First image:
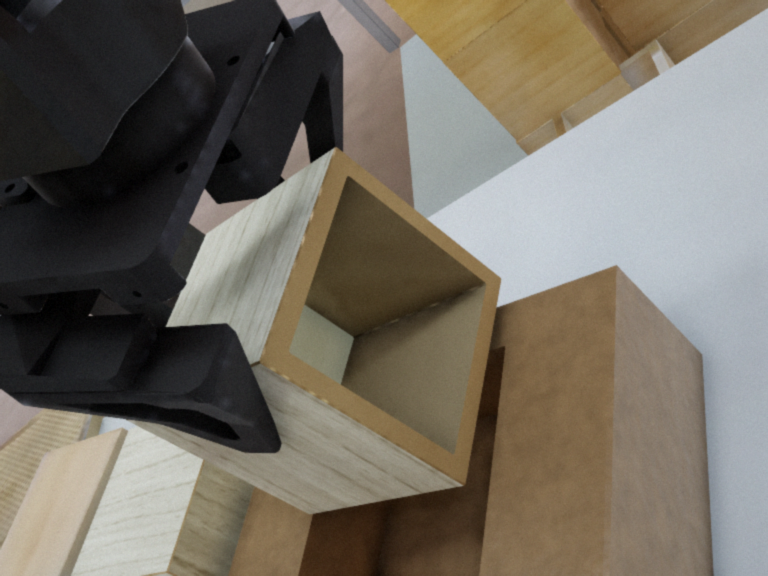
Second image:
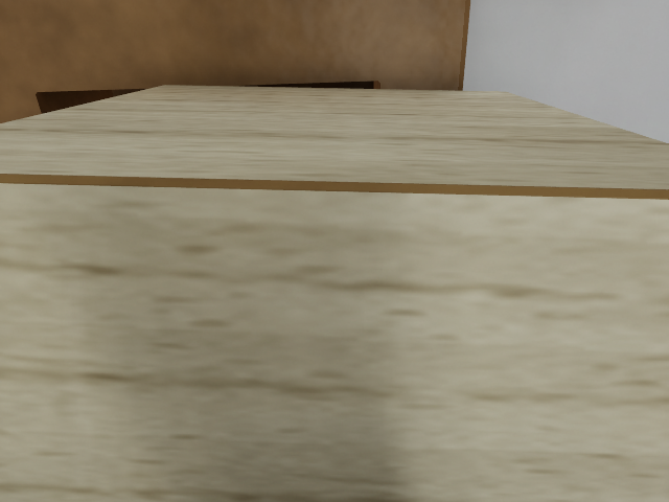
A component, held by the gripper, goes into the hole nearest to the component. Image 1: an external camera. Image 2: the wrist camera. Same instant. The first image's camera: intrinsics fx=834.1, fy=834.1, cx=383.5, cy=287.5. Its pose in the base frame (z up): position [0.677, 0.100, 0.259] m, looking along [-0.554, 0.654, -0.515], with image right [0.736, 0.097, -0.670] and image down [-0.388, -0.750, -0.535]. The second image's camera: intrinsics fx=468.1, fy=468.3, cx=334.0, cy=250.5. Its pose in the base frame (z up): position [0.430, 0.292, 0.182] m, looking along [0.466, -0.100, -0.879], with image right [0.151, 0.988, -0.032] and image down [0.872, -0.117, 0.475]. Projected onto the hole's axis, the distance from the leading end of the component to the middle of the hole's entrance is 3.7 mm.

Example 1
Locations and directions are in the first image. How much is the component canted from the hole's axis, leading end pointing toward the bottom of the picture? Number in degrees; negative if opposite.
-2.1
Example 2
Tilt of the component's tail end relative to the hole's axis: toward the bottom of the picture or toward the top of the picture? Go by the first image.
down
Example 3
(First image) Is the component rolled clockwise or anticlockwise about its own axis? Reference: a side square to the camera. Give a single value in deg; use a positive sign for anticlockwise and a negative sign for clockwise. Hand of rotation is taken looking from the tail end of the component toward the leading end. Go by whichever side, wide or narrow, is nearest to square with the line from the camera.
32.4
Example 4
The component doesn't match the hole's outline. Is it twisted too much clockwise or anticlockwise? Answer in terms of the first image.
clockwise
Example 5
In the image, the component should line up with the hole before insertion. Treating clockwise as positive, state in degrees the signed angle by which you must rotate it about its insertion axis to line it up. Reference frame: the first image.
-2.9°
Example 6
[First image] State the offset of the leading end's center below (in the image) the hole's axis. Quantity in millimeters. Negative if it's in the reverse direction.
-24.6
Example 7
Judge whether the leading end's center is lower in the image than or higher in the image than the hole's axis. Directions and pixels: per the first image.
higher
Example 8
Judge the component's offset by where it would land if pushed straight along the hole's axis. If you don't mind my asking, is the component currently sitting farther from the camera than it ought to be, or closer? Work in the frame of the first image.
farther
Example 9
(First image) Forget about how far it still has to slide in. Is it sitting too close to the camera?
No
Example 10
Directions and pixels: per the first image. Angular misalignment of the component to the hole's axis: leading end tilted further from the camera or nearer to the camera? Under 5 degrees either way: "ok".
ok
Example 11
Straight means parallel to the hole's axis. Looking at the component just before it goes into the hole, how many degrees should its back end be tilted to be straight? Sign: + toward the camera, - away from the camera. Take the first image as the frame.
+3.7°
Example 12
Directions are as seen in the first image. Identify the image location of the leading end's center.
[404, 398]
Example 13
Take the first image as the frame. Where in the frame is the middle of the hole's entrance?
[398, 474]
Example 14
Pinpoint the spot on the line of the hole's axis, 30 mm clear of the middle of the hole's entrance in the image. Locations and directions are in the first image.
[340, 438]
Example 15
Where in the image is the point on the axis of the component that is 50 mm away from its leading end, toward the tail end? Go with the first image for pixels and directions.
[304, 334]
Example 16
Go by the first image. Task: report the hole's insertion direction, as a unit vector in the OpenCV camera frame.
[0.67, 0.54, 0.51]
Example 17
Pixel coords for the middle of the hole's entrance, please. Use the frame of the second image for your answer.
[229, 242]
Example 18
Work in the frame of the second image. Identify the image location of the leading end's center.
[332, 245]
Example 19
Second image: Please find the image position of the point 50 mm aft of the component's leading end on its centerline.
[322, 355]
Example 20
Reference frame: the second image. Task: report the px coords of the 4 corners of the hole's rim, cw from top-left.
[34, 92], [380, 80], [377, 356], [121, 358]
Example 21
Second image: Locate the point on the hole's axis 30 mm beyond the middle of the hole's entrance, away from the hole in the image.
[200, 301]
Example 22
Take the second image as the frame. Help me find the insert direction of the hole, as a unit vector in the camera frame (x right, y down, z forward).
[0.03, -0.48, 0.88]
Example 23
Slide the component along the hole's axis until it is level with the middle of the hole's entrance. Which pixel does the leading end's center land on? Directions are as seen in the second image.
[332, 239]
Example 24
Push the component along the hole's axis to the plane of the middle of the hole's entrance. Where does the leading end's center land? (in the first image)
[410, 403]
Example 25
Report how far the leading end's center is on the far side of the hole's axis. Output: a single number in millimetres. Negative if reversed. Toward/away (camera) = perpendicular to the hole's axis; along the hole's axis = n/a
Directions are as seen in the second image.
-10.2
